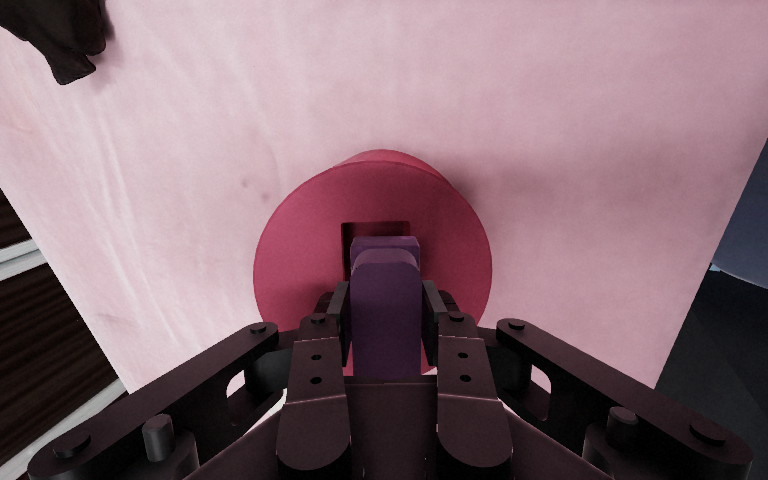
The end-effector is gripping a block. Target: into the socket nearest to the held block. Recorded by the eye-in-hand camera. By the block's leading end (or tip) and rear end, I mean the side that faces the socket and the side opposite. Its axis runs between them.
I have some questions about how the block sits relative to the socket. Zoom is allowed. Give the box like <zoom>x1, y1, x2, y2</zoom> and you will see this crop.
<zoom>270, 140, 510, 380</zoom>
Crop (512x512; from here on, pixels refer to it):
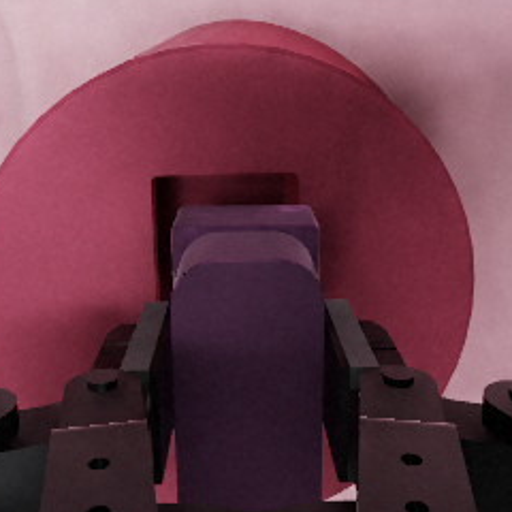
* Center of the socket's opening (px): (227,306)
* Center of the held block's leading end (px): (246,330)
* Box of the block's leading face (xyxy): [177, 204, 311, 445]
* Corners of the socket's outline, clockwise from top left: (150,176), (299,172), (296,422), (161,430)
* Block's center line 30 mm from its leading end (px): (247,388)
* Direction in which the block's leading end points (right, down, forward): [-0.01, -0.23, 0.97]
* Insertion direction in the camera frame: [-0.09, -0.24, 0.97]
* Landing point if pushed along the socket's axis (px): (244,325)
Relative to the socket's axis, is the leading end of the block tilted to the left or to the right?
Right
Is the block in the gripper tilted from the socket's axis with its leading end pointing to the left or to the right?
Right
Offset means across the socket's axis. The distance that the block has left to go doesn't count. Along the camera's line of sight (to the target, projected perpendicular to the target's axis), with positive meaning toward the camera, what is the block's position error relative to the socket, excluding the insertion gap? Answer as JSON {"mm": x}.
{"mm": -6.0}
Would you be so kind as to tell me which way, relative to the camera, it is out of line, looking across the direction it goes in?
Away from the camera
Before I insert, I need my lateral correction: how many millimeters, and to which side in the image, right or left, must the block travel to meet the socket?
3.1 mm, left
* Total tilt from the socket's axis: 5 degrees
